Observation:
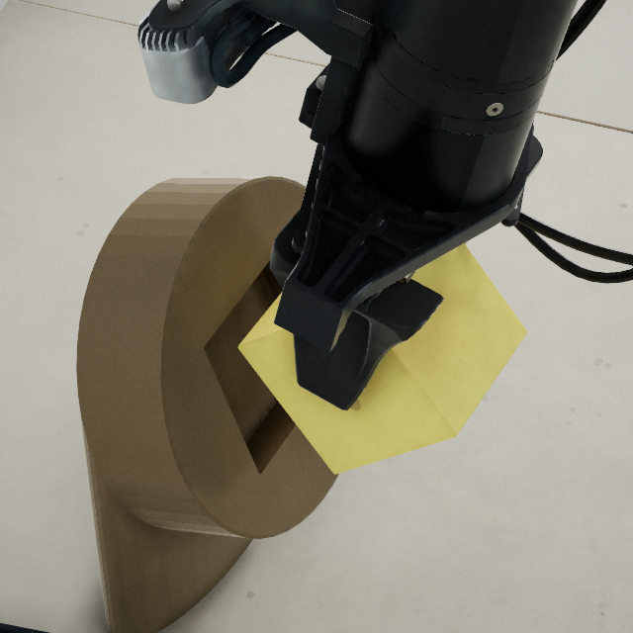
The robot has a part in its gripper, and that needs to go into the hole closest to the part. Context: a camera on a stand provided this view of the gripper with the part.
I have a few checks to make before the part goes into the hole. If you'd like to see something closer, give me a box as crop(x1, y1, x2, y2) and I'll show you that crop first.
crop(130, 150, 510, 530)
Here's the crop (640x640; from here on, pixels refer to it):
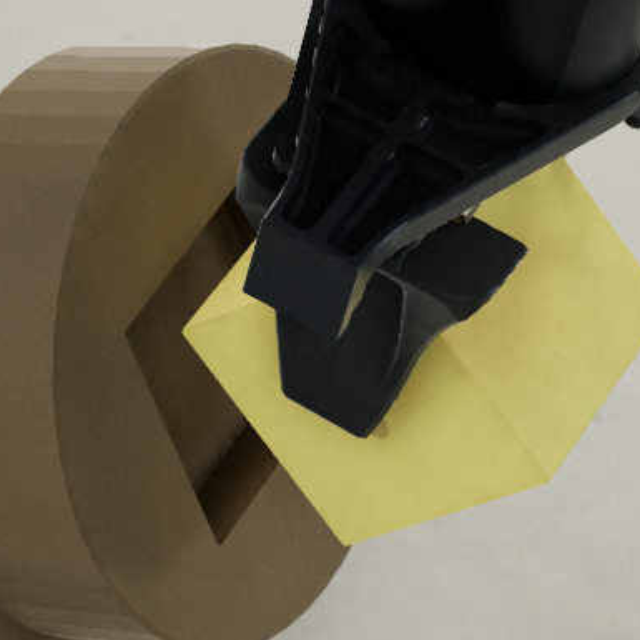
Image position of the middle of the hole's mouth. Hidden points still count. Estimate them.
[239, 349]
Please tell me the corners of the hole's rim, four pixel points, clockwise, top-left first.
[260, 152], [347, 366], [219, 548], [123, 331]
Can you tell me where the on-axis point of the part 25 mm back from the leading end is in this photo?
[409, 324]
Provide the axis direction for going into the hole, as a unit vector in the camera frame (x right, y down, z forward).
[-0.83, -0.04, 0.55]
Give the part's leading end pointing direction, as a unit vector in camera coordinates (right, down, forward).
[-0.68, 0.27, 0.69]
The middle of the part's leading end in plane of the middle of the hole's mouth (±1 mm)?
No
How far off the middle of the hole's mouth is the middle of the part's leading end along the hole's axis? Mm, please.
22.6 mm
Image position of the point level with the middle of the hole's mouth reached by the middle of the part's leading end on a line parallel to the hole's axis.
[240, 349]
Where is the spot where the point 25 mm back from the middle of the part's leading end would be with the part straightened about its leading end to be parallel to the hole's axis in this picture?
[427, 360]
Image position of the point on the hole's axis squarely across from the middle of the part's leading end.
[327, 354]
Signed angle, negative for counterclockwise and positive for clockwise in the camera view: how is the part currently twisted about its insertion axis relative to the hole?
3°
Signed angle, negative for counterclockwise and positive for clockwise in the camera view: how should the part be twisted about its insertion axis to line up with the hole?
-3°
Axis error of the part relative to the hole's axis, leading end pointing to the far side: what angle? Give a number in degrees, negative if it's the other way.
+13
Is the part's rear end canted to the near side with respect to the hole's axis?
Yes
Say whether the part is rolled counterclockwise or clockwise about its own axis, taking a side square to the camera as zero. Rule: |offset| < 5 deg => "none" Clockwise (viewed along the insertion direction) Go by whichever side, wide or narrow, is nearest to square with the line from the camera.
Counterclockwise
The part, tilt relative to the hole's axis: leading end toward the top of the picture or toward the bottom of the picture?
Down
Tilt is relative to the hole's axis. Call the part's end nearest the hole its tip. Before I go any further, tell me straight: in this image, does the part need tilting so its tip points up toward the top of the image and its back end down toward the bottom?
Yes
